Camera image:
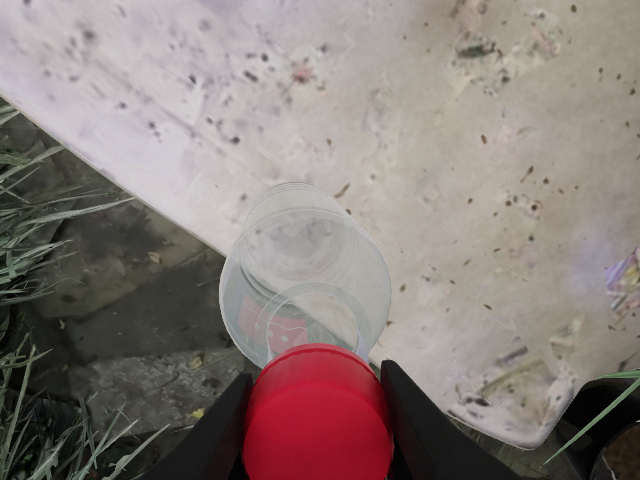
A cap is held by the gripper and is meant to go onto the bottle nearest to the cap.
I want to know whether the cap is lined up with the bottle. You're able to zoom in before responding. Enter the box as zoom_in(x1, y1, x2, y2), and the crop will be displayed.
zoom_in(170, 200, 450, 480)
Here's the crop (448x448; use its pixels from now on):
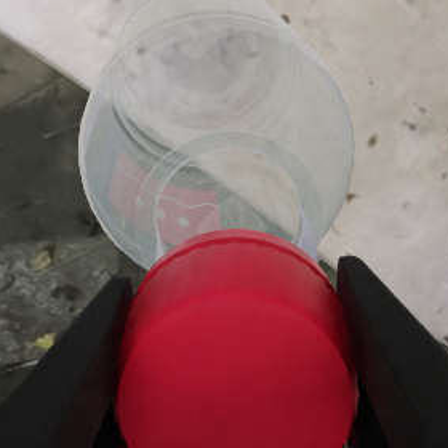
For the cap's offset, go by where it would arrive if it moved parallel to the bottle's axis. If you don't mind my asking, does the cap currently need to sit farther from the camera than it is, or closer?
closer
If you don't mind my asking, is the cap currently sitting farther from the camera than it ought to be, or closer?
farther
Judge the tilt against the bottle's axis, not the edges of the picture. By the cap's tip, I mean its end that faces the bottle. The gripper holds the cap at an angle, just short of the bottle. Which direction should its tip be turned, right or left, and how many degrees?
Left, 5 degrees
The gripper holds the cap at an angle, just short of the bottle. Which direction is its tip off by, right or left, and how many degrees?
Right, 5 degrees
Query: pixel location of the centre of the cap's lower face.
x=236, y=328
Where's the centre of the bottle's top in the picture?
x=237, y=265
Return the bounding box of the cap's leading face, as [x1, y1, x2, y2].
[128, 228, 343, 423]
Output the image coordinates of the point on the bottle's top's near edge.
x=225, y=188
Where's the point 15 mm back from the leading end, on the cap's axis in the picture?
x=235, y=392
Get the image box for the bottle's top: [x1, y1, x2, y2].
[156, 188, 317, 338]
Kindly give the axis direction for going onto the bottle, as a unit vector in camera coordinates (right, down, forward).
[-0.08, -0.20, 0.98]
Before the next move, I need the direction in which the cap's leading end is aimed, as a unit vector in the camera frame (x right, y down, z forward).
[0.00, -0.19, 0.98]
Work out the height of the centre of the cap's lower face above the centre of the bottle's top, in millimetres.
5.1 mm
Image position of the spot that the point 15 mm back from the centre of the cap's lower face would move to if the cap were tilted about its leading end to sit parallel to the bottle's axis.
x=245, y=392
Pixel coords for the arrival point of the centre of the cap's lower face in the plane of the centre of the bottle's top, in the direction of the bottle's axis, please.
x=233, y=310
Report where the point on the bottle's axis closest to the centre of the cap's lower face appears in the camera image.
x=239, y=281
